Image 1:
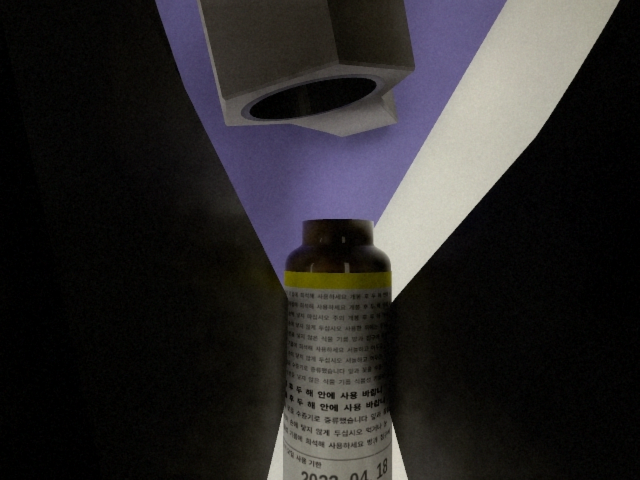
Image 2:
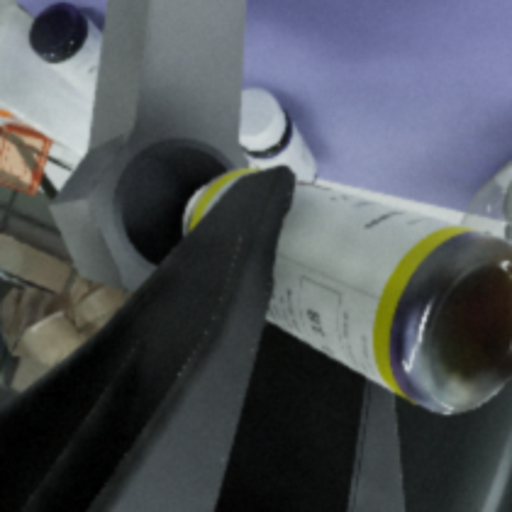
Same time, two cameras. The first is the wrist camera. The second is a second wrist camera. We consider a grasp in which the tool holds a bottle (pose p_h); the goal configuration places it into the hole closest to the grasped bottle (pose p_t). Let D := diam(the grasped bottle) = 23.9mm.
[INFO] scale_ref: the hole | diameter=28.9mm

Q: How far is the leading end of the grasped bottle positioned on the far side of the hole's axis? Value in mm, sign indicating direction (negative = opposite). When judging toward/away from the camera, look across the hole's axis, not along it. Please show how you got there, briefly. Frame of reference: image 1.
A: Image 1: leading end at (337, 221), hole at (313, 100)
Image 2: leading end at (220, 220), hole at (182, 209)
Let g be the gap along the axis, d the offset away from image 1's camera, and s the offset to the right in image 1
s ≈ 0.0 mm
In image 1 it looks 26.3 mm out along the axis: 0.98 g + 0.22 d = 26.3
In image 2 it looks 2.9 mm across the axis (down is positive): -0.9 d - 0.44 s = 2.9
Solving: g = 27.6 mm, d = -3.2 mm
So: -3.2
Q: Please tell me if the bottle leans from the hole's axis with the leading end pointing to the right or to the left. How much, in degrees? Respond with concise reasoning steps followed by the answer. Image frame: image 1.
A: Leading end at (337, 221)
50 mm back along its center line: (337, 447)
If it were straight, that would be at (379, 425)
The difference has a component of 43.7 px to the left
At about 4.34 px/mm, that's 43.7 / 4.34 = 10.1 mm
Its back end leans asin(10.1 / 50) = 12° that way, so its leading end points to the right
So: right, 12°
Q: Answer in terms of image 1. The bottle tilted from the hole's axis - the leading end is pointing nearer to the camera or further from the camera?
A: further
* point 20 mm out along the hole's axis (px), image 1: (330, 188)
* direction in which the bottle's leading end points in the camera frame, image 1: [0.00, -1.00, 0.03]
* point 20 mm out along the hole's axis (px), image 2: (212, 206)
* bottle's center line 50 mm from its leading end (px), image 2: (382, 289)
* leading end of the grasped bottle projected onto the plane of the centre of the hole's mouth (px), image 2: (178, 222)
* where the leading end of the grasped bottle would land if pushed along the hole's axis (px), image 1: (312, 97)
